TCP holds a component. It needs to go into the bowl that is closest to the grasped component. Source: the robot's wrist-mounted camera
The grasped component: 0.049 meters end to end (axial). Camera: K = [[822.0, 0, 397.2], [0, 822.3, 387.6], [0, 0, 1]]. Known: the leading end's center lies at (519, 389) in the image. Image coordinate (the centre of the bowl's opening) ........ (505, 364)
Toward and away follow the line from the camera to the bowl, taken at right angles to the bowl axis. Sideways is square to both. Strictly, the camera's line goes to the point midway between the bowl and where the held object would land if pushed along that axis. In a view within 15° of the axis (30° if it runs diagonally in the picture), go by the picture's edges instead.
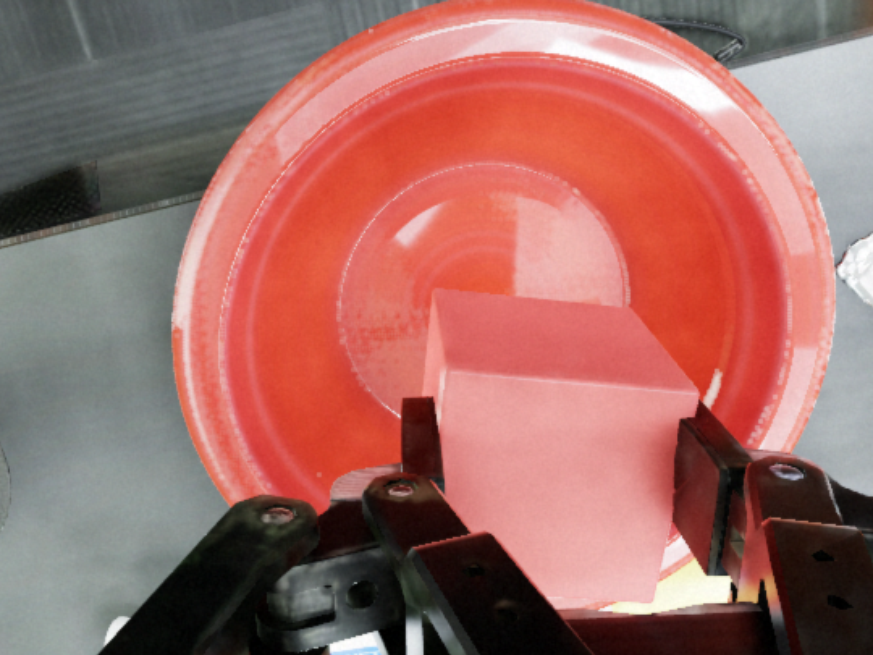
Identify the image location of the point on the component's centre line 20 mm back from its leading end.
(533, 424)

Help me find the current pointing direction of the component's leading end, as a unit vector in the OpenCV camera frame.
[-0.01, -0.38, 0.93]

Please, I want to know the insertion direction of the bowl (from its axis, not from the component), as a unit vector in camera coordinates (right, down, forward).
[-0.02, -0.37, 0.93]

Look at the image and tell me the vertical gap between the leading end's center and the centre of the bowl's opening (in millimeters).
20.5

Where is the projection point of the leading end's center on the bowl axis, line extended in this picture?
(517, 393)

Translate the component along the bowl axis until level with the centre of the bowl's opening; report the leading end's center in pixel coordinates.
(507, 360)

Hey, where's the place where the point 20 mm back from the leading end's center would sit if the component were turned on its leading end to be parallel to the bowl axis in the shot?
(534, 423)

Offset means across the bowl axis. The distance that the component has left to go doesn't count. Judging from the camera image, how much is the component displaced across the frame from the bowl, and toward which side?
0.9 mm toward the right

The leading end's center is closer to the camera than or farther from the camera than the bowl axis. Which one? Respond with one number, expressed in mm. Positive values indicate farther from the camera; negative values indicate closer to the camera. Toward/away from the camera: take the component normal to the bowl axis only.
-0.7

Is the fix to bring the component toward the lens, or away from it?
Away from the lens, 0.7 mm.

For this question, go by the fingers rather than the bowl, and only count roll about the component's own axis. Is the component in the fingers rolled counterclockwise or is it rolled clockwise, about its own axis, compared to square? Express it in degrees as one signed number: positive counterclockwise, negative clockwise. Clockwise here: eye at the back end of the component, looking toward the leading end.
-8

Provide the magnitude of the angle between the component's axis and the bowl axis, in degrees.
1
